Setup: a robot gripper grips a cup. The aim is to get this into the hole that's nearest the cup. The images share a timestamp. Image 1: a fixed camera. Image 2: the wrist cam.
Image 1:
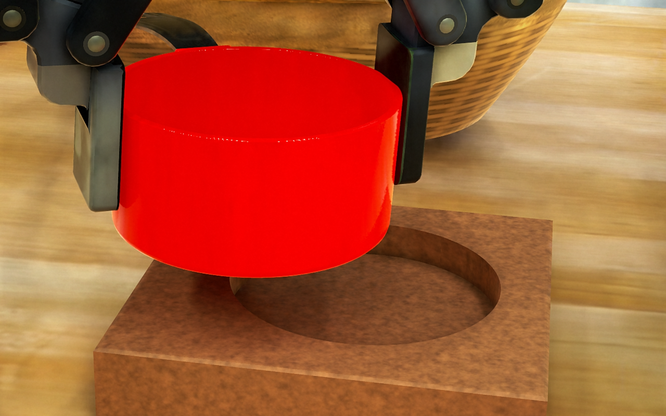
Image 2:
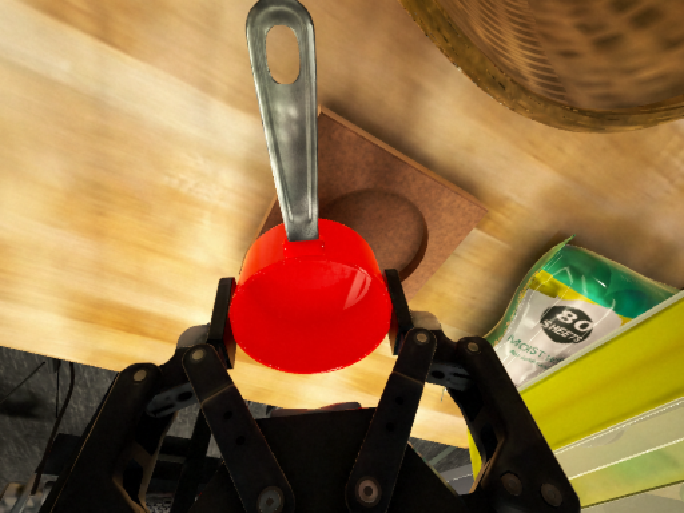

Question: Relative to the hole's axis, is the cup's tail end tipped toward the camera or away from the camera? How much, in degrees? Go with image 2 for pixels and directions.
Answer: 0 deg
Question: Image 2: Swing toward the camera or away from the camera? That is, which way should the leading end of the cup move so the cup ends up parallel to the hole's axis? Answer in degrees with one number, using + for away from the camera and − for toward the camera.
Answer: 0
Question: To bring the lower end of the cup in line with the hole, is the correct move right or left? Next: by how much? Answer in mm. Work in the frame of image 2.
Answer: Right, 33.2 mm
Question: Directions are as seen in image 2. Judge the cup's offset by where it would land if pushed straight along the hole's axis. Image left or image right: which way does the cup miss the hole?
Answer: Image left
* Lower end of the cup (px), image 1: (251, 219)
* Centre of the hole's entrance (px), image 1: (365, 278)
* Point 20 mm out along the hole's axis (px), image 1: (368, 211)
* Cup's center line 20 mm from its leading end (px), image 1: (253, 146)
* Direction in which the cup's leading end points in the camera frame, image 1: [-0.05, 0.92, 0.39]
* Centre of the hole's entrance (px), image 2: (367, 246)
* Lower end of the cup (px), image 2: (311, 275)
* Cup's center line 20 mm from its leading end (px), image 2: (312, 300)
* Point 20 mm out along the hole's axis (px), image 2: (372, 266)
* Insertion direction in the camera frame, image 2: [-0.08, -0.56, 0.82]
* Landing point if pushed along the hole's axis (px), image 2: (311, 252)
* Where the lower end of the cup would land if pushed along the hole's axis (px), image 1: (250, 298)
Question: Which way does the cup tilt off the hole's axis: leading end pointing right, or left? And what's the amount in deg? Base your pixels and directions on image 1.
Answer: Left, 1 deg
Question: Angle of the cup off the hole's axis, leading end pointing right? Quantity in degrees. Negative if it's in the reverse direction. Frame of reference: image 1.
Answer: -1
